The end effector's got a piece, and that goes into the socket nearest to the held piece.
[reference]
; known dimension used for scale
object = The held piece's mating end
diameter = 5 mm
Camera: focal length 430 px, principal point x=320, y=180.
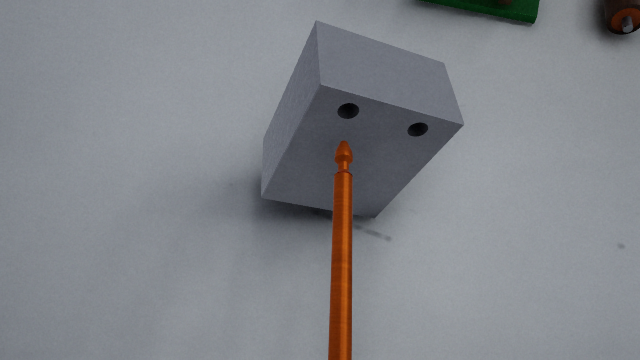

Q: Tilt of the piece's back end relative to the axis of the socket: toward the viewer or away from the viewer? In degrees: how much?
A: away, 3°
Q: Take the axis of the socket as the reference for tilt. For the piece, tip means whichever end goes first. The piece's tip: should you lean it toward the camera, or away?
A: away
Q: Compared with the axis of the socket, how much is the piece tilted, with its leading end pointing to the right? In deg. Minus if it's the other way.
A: +6
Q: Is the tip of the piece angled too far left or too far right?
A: Too far right
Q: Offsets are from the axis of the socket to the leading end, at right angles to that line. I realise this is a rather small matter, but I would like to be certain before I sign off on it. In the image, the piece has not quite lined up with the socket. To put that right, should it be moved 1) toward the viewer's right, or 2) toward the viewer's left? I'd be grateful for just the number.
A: 1
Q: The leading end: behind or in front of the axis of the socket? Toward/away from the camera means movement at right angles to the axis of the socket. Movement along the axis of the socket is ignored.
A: in front
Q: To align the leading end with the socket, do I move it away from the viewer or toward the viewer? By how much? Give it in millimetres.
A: away, 4 mm
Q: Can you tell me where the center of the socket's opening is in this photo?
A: x=348, y=111
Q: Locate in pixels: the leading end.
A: x=343, y=142
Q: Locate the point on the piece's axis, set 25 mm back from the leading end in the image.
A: x=342, y=222
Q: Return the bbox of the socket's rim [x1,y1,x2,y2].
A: [337, 103, 359, 118]
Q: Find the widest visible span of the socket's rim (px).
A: 22 px
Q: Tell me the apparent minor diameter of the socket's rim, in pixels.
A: 16 px
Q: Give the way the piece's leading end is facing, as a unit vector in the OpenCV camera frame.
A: [0.04, -0.85, 0.53]
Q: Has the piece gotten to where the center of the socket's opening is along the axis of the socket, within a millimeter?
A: no
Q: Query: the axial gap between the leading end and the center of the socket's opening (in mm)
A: 16 mm
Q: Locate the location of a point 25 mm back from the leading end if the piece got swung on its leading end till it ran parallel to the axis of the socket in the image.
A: x=352, y=218
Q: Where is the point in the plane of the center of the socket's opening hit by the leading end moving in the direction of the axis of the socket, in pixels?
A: x=339, y=101
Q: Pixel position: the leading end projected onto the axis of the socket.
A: x=353, y=151
